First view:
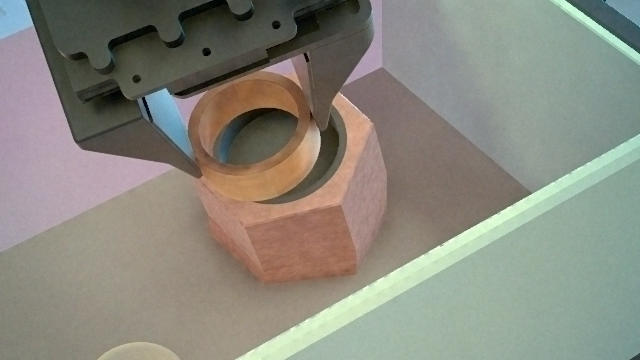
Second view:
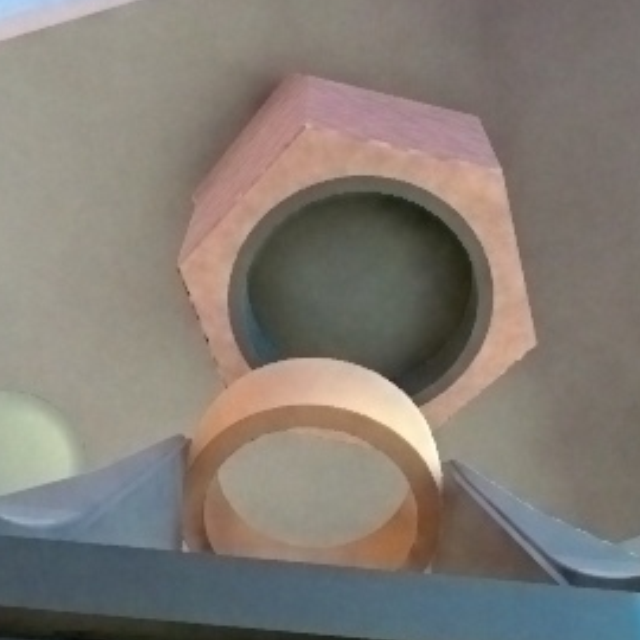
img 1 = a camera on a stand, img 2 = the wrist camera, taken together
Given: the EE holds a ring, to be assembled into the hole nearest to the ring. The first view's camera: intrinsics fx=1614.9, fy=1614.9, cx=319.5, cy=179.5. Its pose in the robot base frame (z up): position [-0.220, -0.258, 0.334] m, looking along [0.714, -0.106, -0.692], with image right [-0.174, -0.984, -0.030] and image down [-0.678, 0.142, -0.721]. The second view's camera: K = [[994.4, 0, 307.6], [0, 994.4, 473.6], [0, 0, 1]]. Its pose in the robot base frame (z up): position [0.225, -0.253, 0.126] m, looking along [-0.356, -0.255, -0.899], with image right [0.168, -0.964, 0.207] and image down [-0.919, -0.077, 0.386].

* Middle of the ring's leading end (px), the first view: (260, 148)
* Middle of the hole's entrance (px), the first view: (279, 144)
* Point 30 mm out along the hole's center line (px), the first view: (261, 97)
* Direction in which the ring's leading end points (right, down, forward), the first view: [0.21, 0.53, 0.82]
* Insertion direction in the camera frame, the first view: [0.17, 0.51, 0.84]
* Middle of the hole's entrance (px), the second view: (360, 307)
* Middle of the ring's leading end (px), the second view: (314, 467)
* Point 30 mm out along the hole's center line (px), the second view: (364, 390)
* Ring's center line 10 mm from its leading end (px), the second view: (311, 500)
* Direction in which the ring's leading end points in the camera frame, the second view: [0.04, -0.53, 0.85]
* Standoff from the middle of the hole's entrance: 27 mm
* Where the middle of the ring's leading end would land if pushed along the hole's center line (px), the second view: (316, 387)
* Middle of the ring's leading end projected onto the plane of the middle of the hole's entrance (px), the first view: (276, 190)

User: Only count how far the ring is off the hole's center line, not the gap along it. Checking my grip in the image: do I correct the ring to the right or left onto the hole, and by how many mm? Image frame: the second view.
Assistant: Right, 8 mm

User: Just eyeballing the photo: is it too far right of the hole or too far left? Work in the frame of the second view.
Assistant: It's too far left.

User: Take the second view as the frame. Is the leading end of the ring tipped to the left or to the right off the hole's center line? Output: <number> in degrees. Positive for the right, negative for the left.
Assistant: 1

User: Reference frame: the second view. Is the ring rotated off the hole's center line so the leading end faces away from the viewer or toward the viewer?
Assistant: Away

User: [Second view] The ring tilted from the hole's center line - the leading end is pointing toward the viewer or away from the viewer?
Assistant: Away

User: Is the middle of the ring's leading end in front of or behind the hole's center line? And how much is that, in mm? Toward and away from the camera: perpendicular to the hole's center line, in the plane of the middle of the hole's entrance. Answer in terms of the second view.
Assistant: 16 mm behind

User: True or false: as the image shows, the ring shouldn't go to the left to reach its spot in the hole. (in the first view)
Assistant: True

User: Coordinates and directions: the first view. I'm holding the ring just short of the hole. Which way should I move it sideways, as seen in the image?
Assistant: Right.
